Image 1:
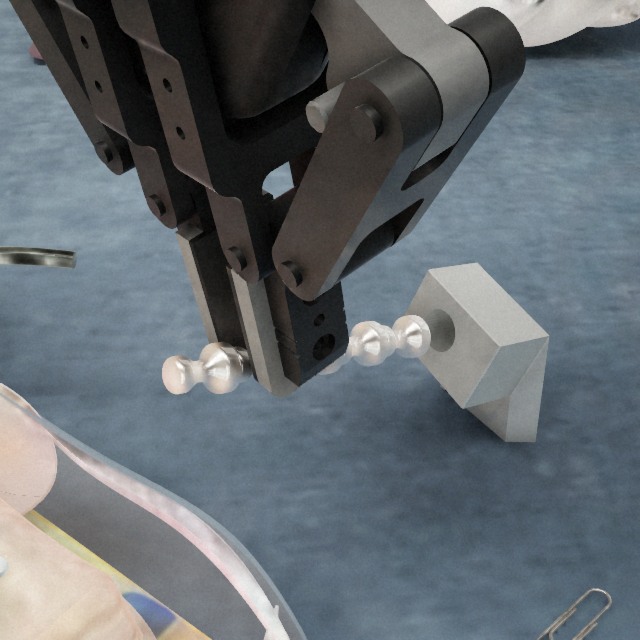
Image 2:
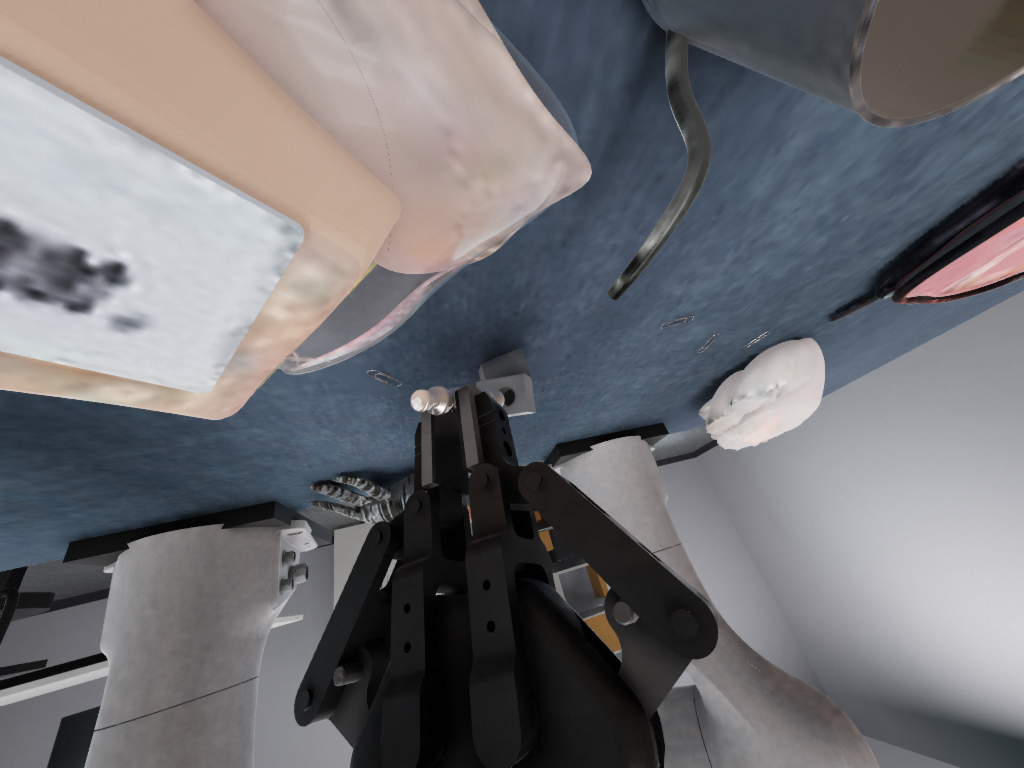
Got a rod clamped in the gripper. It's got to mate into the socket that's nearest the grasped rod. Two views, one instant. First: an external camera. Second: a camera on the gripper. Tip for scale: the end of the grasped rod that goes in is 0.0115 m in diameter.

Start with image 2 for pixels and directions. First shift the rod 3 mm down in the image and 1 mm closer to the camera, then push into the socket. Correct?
Not yet. That move goes the wrong way. Tilt the rod's rear end 4° up in the image, pivoting on its leading end. Shift the rod 3 mm up in the image and 1 mm closer to the camera. Then slide it straight in.
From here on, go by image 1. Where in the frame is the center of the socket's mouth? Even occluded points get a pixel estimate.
(439, 330)
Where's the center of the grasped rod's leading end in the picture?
(416, 335)
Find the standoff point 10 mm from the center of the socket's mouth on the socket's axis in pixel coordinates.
(414, 335)
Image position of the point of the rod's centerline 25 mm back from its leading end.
(350, 346)
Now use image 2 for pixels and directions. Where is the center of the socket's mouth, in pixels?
(505, 396)
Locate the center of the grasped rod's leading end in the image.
(495, 399)
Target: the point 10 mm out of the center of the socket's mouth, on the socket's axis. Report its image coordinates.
(500, 395)
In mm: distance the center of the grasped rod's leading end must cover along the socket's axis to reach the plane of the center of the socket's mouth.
13 mm
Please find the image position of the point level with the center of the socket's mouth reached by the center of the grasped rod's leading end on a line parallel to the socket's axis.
(502, 401)
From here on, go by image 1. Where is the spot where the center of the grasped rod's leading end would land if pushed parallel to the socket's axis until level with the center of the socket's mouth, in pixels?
(448, 329)
